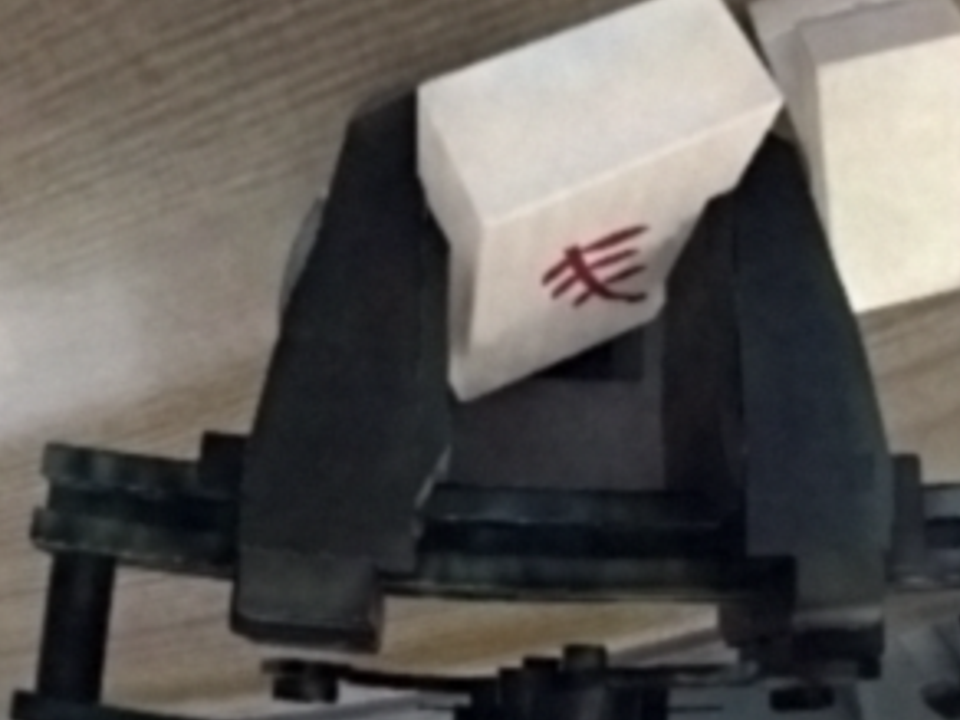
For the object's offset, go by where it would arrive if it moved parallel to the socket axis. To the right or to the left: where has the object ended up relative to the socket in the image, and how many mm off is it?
To the right, 2.0 mm
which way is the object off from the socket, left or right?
right
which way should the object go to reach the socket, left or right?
left
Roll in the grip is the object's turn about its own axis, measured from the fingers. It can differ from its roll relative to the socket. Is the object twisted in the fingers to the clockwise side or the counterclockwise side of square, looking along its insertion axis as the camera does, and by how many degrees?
the counterclockwise side, 27 degrees
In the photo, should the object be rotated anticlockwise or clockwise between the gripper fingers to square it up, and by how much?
It should be rotated 27° clockwise between the fingers.
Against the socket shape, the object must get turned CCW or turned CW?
CW
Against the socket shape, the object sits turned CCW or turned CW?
CCW
